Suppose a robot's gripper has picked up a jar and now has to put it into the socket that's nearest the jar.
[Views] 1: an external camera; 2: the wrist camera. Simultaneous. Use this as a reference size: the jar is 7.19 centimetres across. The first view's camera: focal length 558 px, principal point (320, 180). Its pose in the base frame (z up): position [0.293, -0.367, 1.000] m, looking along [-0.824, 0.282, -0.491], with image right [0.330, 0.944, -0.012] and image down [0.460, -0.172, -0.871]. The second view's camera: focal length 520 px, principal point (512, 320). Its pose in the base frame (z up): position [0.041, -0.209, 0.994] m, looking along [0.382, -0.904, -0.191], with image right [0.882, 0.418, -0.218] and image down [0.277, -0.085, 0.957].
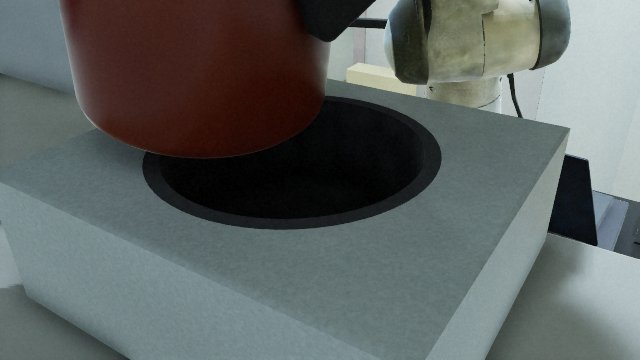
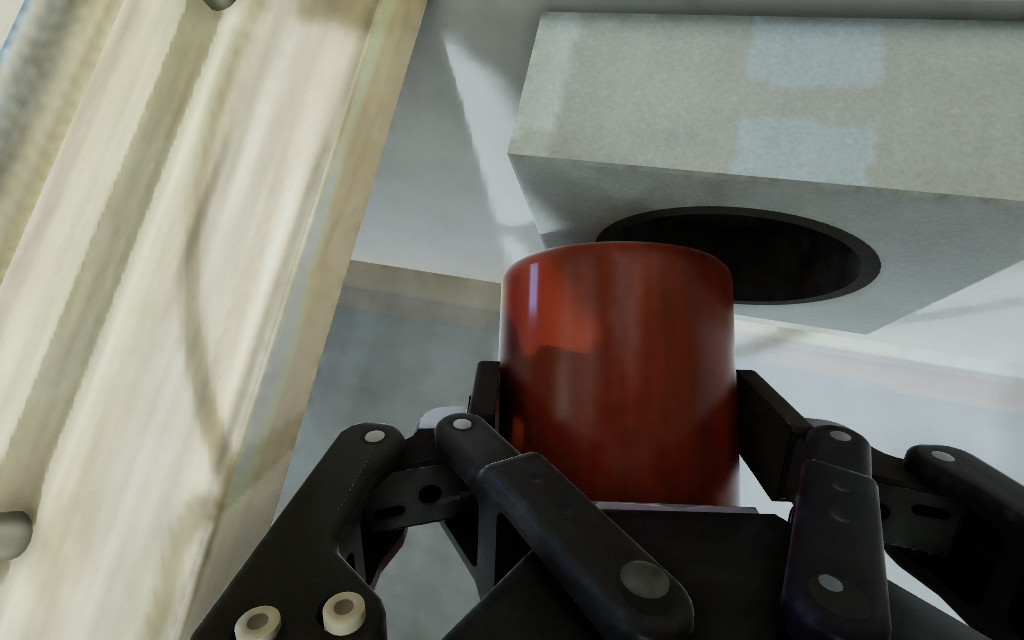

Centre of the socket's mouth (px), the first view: (293, 146)
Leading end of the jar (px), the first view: (205, 95)
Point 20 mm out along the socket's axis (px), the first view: (290, 78)
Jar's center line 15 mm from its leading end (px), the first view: (204, 49)
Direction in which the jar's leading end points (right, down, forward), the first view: [-0.10, 0.78, 0.61]
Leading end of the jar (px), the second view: (612, 272)
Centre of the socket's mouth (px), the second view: (723, 265)
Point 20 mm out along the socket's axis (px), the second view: (714, 325)
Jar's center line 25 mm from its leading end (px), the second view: (612, 348)
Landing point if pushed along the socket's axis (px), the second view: (616, 249)
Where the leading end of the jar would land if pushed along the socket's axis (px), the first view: (208, 119)
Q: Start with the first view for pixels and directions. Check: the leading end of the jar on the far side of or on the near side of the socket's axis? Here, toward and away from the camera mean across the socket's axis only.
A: Far side
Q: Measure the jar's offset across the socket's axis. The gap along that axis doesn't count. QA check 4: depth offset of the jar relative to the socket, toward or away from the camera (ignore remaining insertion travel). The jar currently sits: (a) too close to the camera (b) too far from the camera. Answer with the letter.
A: b
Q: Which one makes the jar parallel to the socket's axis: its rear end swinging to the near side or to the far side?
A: Far side
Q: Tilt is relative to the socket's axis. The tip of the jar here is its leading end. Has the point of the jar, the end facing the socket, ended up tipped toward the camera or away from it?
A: Away from it
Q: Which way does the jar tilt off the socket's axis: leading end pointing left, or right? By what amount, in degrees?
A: Left, 5.1 deg
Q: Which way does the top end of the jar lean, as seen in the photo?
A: Right
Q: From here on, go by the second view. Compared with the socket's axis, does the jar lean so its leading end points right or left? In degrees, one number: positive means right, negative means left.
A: -9.9
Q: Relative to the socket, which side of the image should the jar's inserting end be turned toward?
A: Right
